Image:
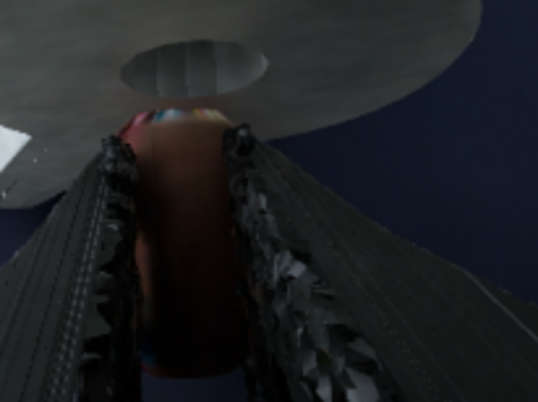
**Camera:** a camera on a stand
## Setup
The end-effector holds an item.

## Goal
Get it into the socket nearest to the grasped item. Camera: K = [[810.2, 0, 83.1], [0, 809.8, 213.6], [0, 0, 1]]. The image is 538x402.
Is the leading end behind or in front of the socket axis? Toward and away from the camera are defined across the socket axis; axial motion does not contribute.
behind
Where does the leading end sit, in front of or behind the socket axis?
behind
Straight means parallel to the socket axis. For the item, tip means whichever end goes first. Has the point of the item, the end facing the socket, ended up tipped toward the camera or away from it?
Toward the camera
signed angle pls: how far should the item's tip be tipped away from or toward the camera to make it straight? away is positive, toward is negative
+11°
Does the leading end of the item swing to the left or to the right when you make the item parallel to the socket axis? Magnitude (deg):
0 deg
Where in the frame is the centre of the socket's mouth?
(193, 71)
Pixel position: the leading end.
(174, 115)
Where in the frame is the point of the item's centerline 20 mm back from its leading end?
(182, 270)
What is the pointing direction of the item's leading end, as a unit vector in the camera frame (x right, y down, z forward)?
[-0.05, -1.00, 0.04]
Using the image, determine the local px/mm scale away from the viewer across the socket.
3.3
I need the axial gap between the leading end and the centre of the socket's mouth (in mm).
2.2
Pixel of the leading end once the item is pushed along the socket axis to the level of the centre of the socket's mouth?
(173, 99)
